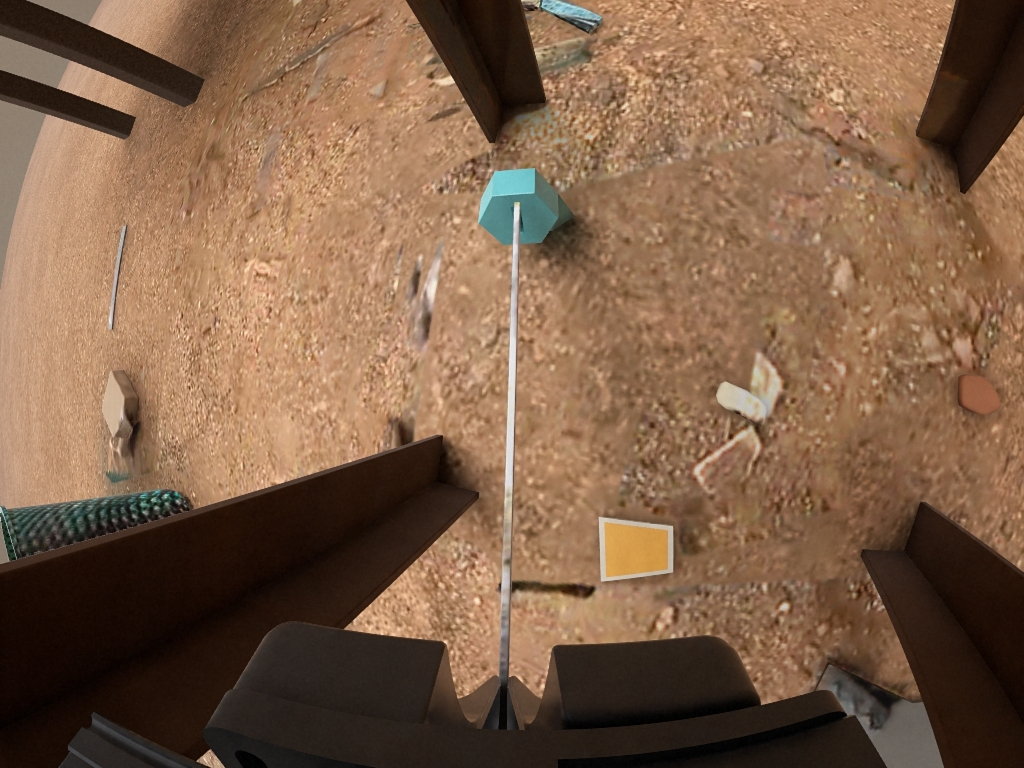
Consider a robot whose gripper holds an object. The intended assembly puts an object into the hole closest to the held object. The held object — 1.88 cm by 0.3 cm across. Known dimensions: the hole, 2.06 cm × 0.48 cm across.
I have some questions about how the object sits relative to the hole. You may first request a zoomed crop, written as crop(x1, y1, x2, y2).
crop(400, 80, 620, 300)
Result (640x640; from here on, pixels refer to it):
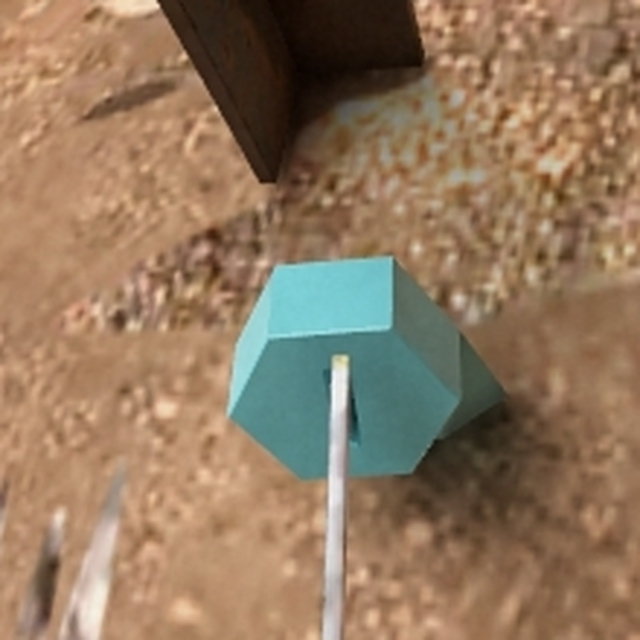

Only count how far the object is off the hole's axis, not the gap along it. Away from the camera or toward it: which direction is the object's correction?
Away from the camera.

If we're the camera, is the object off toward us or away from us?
toward us

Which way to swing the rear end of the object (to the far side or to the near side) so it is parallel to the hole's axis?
far side

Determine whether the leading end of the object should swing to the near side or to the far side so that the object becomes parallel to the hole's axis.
near side

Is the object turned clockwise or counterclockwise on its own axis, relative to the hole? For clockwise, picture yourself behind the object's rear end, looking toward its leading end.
clockwise

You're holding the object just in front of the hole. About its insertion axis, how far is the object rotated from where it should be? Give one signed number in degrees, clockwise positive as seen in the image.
+7.4°
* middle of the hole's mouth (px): (342, 408)
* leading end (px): (341, 395)
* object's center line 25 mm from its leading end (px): (338, 495)
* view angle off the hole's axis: 43.5°
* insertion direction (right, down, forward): [0.04, -0.90, 0.44]
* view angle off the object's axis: 41.3°
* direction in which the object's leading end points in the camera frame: [0.03, -0.88, 0.47]
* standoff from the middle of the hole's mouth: 8.5 mm
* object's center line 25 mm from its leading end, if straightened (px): (335, 497)
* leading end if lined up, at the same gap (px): (341, 440)
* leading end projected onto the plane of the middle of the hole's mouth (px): (342, 363)
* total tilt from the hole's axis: 1.9°
